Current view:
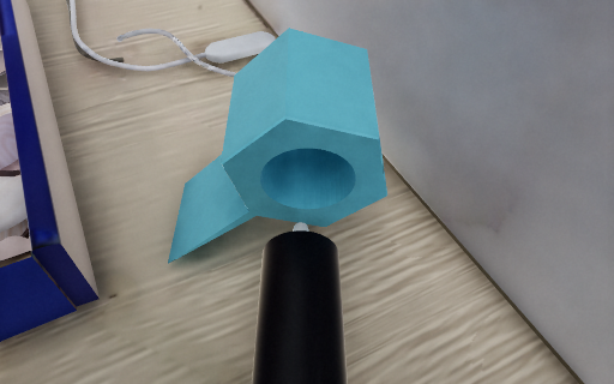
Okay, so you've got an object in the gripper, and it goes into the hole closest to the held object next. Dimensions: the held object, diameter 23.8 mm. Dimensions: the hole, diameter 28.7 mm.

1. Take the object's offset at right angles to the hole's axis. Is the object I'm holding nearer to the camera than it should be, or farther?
It's farther than it should be.
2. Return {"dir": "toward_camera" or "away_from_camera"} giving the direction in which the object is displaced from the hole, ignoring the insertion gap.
{"dir": "away_from_camera"}
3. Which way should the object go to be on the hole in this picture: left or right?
right
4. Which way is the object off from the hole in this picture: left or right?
left
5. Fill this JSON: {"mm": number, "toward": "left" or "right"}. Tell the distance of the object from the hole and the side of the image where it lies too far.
{"mm": 2, "toward": "left"}
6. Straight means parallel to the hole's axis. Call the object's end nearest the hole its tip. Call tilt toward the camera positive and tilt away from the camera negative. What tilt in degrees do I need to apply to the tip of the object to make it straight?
+8°
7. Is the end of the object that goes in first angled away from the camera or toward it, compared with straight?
away
